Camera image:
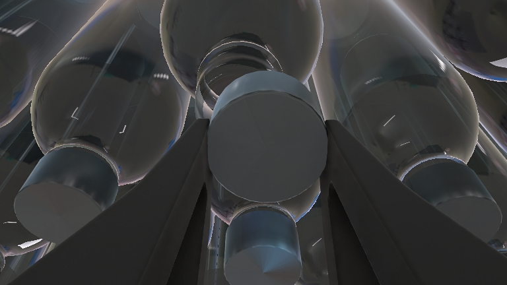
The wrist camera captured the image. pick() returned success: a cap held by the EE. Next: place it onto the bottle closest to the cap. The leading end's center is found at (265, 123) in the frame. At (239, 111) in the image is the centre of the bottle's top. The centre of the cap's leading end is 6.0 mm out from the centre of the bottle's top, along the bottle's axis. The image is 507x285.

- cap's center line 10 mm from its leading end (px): (266, 138)
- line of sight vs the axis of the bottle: 31°
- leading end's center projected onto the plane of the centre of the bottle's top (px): (265, 111)
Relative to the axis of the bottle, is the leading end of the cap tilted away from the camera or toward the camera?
away
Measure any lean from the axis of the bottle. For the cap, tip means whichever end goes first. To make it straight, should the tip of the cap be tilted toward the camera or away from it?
The tip should be tilted 11° toward the camera.
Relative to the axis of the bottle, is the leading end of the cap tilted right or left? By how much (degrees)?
1° right
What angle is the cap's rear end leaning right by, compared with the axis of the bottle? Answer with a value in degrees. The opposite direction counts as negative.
-1
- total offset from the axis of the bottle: 6.9 mm
